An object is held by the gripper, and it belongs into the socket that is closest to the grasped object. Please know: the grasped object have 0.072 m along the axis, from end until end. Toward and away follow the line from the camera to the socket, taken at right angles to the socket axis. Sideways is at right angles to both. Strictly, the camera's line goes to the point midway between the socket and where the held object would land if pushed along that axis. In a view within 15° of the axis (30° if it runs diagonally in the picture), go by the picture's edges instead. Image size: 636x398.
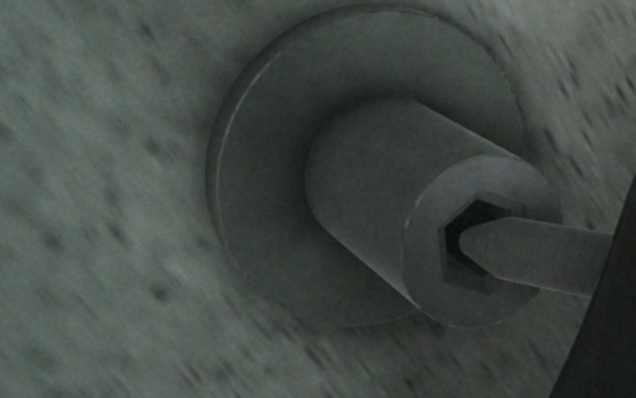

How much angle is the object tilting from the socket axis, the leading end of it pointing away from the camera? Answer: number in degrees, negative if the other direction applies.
-6
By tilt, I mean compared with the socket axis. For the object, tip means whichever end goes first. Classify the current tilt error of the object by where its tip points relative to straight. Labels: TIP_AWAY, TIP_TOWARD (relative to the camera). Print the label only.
TIP_TOWARD
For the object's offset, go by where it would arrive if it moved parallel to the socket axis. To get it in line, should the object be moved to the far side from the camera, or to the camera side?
To the far side from the camera, 6 mm.
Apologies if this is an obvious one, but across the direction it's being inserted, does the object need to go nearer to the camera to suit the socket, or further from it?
further
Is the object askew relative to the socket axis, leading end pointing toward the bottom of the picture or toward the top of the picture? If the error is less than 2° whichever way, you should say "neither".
Down
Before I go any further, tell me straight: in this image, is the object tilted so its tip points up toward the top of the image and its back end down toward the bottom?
No
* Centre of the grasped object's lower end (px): (468, 240)
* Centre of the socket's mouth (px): (485, 242)
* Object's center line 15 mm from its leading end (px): (555, 257)
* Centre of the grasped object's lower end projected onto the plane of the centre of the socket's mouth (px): (446, 225)
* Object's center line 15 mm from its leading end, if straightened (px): (528, 282)
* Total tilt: 16°
